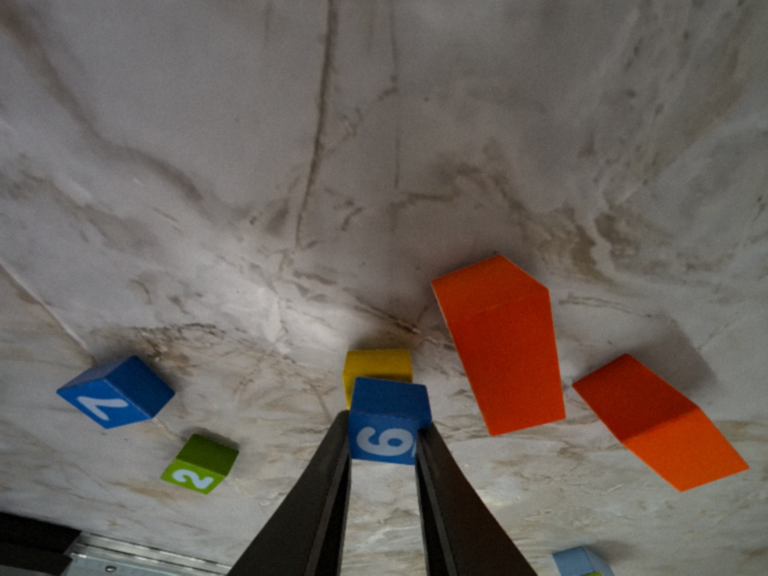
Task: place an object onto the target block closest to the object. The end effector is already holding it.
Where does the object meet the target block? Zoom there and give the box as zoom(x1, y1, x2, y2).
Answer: zoom(300, 300, 470, 470)
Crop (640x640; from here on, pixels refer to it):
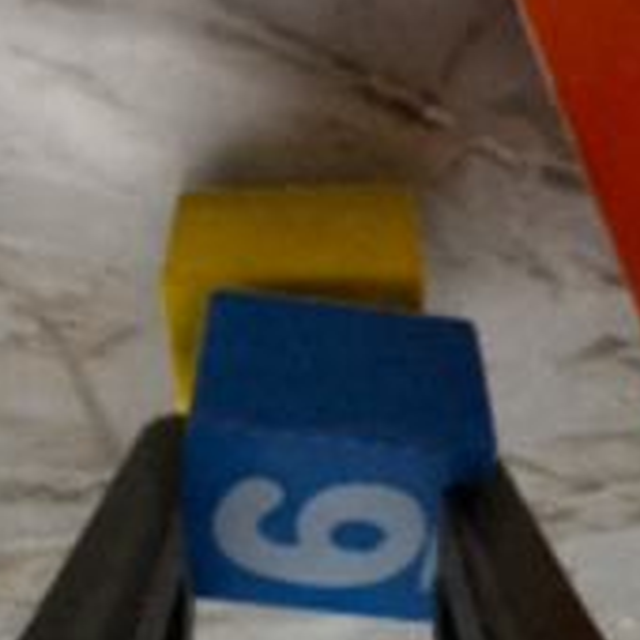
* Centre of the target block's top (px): (296, 372)
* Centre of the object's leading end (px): (323, 390)
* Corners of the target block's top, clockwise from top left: (155, 284), (426, 278), (421, 449), (182, 454)
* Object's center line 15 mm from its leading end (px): (321, 530)
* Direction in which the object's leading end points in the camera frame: [0.02, -0.43, 0.90]
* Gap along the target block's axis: 3.4 mm
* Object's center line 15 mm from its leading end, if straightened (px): (323, 532)
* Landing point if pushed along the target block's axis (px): (323, 362)
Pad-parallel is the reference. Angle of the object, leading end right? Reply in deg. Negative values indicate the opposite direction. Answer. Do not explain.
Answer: +1
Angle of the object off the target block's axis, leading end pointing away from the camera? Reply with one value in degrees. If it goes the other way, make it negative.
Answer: +1
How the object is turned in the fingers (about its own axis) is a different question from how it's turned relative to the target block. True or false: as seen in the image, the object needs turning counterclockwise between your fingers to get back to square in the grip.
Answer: True
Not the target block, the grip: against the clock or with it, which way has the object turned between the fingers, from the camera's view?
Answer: with
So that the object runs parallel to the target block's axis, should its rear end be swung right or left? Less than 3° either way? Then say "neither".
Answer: neither
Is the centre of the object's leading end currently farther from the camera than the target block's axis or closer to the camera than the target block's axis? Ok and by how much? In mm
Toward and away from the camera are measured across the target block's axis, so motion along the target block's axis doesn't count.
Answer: Closer, 1.6 mm
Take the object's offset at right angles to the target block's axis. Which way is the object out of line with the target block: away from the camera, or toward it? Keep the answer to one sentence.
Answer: It is out of line toward the camera.
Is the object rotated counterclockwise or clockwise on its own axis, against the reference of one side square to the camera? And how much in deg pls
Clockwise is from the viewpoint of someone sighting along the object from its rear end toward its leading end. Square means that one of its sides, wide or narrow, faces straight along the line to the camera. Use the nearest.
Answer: Clockwise, 8°
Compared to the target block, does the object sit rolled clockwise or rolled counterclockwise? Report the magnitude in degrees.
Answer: Clockwise, 11°
